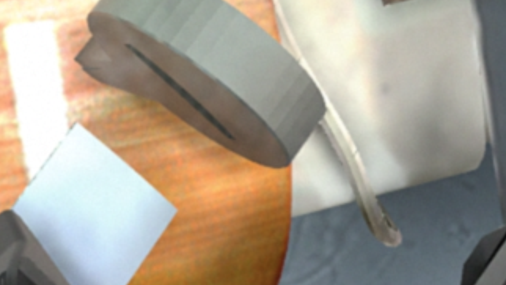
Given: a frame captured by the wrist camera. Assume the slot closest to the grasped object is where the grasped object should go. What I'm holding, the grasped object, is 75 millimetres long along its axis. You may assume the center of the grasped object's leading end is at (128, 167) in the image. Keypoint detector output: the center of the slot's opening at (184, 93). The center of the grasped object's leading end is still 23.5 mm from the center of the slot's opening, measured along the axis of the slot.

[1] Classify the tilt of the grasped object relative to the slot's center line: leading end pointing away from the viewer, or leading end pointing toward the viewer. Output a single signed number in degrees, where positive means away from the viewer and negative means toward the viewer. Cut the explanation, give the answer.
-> 4
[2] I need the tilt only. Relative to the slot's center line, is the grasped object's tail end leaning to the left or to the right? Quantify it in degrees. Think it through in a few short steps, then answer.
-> Leading end at (128, 167)
20 mm back along its center line: (78, 236)
If it were straight, that would be at (76, 235)
The difference has a component of 1.4 px to the right
At about 4.34 px/mm, that's 1.4 / 4.34 = 0.3 mm
Its tail end leans asin(0.3 / 20) = 1° that way, so its leading end points to the left
Final answer: 1° right
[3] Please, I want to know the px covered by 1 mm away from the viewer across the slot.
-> 0.8
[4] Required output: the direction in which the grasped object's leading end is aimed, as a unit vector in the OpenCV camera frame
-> [0.58, -0.77, 0.25]
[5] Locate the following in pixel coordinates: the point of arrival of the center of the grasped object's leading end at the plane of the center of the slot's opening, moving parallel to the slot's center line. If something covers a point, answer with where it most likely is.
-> (186, 89)
